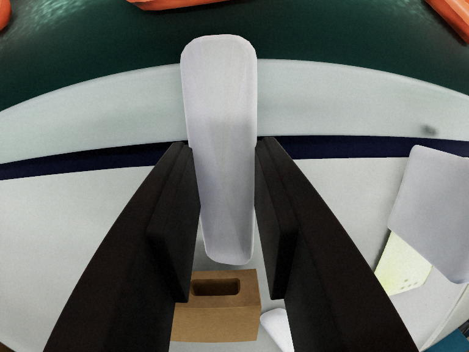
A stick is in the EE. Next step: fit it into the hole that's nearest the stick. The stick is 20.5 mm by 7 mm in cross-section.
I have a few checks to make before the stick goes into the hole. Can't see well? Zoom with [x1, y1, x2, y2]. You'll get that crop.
[100, 82, 370, 352]
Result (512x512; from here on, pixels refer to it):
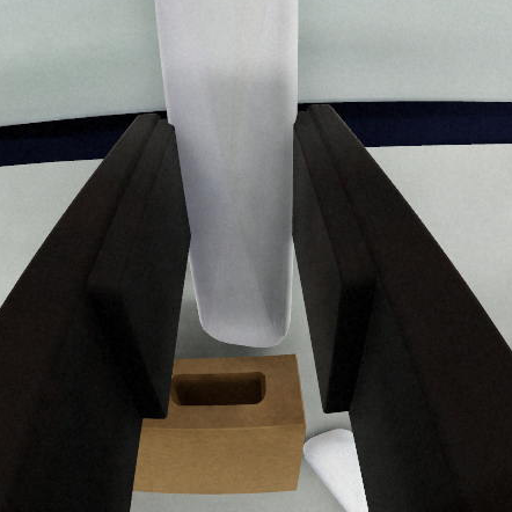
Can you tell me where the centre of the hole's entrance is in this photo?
(217, 389)
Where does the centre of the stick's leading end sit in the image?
(245, 338)
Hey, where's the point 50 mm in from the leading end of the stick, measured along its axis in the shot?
(232, 150)
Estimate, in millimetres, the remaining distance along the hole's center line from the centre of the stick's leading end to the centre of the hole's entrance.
6.6 mm
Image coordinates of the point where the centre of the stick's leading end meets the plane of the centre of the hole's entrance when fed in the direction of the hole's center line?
(247, 353)
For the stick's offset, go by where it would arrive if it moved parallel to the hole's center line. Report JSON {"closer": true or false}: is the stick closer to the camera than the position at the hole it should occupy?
{"closer": false}
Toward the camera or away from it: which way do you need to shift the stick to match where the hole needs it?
Toward
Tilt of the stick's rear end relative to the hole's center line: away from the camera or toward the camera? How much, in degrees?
Toward, 1°
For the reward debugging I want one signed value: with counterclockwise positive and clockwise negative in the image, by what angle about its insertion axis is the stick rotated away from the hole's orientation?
-13°
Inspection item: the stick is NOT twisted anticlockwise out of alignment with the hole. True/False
True
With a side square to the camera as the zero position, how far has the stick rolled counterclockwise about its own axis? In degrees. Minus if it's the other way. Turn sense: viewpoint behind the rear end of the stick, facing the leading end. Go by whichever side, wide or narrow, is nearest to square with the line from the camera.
-15
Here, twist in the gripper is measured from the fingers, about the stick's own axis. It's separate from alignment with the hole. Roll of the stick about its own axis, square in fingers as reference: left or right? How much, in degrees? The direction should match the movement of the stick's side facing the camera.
Left, 13°
